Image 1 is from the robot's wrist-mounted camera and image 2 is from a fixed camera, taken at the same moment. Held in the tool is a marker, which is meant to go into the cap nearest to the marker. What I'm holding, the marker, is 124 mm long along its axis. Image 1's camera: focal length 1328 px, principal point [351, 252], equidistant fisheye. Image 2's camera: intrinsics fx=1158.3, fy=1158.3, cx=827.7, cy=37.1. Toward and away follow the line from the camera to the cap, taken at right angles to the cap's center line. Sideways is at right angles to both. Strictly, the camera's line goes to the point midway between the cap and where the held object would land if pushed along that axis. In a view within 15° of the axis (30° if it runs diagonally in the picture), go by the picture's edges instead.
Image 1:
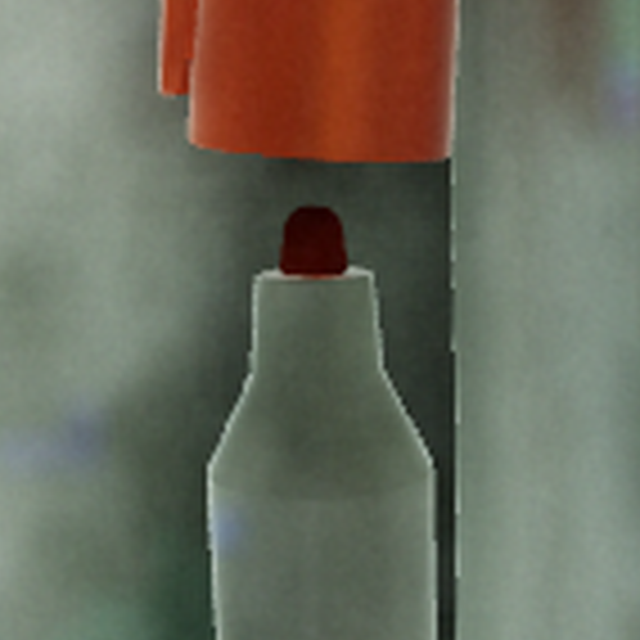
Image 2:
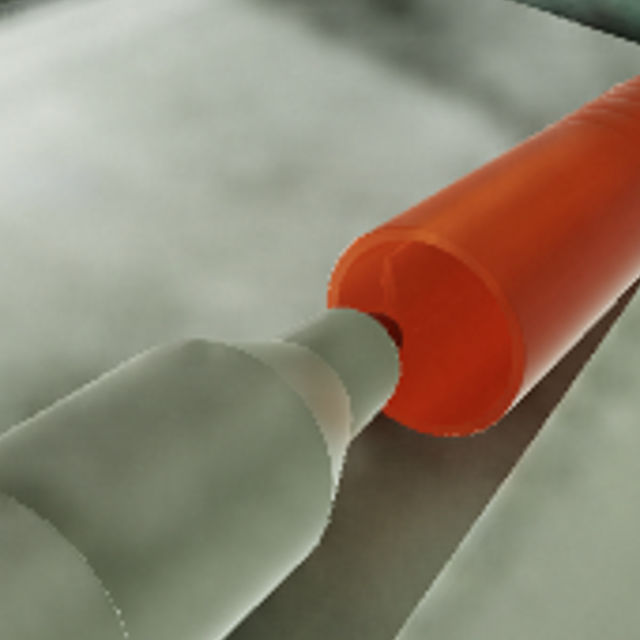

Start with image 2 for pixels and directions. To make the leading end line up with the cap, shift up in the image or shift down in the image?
down

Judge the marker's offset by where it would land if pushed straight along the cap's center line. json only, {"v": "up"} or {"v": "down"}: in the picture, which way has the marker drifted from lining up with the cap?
{"v": "up"}

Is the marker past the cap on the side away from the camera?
No

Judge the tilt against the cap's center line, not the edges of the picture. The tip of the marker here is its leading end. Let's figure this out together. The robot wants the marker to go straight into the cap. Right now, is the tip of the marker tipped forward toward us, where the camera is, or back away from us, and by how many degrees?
Back away from us, 5.8 degrees.

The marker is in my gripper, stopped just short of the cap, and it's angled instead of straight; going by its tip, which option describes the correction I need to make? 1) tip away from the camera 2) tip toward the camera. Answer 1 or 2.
2
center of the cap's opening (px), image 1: [319, 147]
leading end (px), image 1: [312, 205]
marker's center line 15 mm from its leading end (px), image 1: [319, 451]
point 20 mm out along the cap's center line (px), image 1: [302, 462]
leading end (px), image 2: [387, 330]
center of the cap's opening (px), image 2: [422, 334]
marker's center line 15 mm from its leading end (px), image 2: [228, 450]
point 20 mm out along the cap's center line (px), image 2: [193, 513]
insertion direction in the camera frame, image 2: [0.28, -0.24, 0.93]
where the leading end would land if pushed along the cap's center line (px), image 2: [418, 307]
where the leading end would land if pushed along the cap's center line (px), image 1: [315, 149]

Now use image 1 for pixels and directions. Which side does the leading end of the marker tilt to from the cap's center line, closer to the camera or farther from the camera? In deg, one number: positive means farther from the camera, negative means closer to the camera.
+3.5

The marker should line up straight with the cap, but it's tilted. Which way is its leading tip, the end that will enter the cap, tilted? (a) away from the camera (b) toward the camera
a

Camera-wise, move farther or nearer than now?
Farther

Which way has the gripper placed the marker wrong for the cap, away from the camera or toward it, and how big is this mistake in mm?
Toward the camera, 2 mm.
